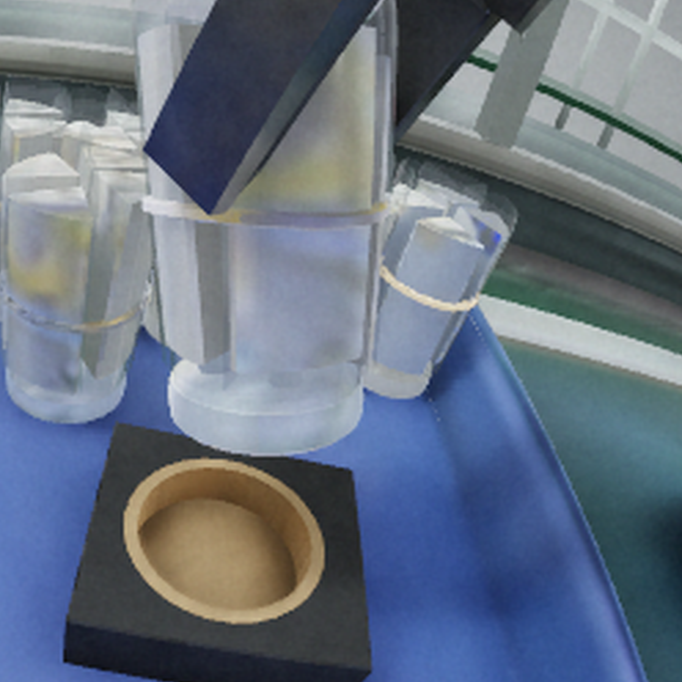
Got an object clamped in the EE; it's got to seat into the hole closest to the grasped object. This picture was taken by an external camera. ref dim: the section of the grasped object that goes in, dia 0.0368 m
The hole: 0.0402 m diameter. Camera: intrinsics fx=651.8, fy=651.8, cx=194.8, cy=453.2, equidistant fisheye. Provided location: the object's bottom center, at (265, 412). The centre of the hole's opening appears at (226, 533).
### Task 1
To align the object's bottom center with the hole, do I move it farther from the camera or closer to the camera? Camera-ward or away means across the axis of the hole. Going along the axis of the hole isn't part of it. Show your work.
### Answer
Bottom at (265, 412), hole at (226, 533)
Gap along the axis ≈ 33.1 mm
Pushed straight in, it lands at (227, 520)
Its miss has a component of 12.0 px farther from the camera
Scale that way ≈ 3.35 px/mm
Offset = 12.0 / 3.35 = 3.6 mm
=> closer
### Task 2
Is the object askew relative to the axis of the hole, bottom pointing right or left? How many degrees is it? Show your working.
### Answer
Bottom at (265, 412)
30 mm back along its center line: (266, 257)
If it were straight, that would be at (312, 278)
The difference has a component of 51.6 px left
At about 5.91 px/mm, that's 51.6 / 5.91 = 8.7 mm
Its back end leans asin(8.7 / 30) = 17° that way, so its bottom points right
=> 17 degrees right
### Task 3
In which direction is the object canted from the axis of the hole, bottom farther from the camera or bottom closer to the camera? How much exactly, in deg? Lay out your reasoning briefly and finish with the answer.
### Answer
If it were straight, the object would be seen about 52° from end-on
It's seen about 64° from end-on
Its back end leans 64 - 52 = 12° farther from the camera, so its bottom points closer to the camera
=> 12 degrees closer
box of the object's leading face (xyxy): [171, 376, 360, 459]
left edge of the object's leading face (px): (174, 405)
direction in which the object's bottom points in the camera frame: [0.04, 0.87, 0.49]
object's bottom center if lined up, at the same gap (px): (266, 425)
